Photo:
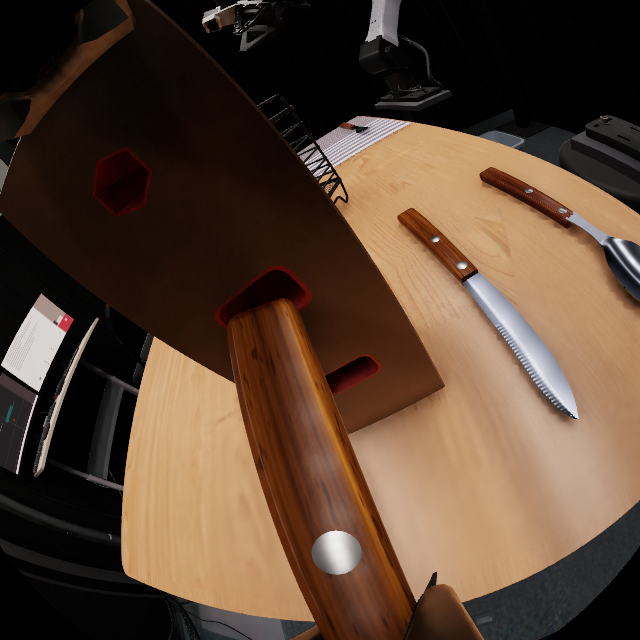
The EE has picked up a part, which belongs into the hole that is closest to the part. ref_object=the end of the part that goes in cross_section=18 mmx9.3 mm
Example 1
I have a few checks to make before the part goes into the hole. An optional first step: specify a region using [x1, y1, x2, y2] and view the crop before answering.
[50, 220, 440, 610]
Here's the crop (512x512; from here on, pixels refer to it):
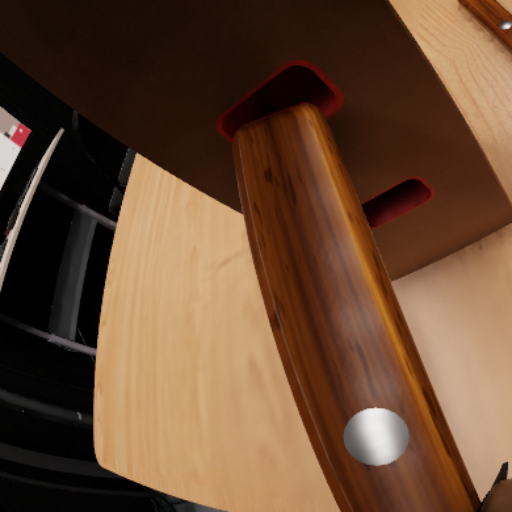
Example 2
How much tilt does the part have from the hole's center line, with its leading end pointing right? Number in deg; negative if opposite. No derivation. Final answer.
-9
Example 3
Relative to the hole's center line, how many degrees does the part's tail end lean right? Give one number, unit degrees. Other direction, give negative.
+9
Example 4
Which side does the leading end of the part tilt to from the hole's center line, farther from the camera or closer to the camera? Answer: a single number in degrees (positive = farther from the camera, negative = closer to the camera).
-1
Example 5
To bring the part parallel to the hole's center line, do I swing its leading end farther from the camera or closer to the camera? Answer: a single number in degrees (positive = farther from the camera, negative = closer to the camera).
+1
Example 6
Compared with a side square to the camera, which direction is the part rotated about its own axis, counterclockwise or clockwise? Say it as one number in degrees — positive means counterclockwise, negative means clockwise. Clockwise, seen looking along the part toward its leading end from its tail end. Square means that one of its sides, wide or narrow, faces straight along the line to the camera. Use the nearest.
+7
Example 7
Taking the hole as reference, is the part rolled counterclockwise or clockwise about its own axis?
Clockwise
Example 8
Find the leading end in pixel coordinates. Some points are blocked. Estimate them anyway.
(276, 121)
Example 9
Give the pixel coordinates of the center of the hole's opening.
(278, 114)
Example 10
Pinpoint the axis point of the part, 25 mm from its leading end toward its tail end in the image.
(308, 231)
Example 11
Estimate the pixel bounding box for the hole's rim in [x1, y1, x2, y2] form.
[214, 57, 345, 159]
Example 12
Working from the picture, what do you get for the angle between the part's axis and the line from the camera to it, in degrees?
43
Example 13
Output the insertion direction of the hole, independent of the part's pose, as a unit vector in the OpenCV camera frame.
[-0.18, -0.68, 0.71]
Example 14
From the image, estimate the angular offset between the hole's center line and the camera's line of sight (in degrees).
40
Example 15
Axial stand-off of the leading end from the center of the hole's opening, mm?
2 mm
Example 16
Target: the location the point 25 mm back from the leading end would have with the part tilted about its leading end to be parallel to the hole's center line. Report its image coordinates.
(282, 233)
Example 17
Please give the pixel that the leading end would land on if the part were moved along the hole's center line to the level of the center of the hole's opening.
(276, 114)
